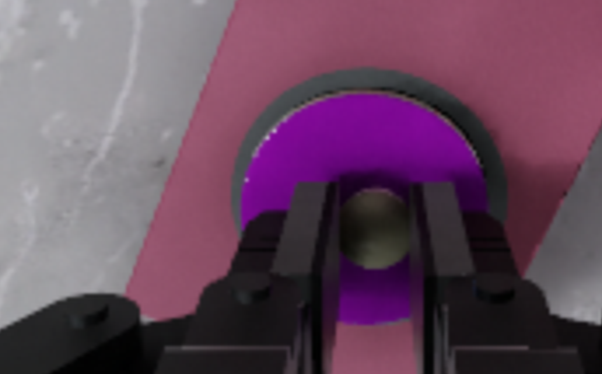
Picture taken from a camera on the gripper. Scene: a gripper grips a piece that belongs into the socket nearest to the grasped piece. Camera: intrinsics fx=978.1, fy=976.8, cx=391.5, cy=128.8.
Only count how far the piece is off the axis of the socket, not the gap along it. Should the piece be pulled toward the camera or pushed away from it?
pushed
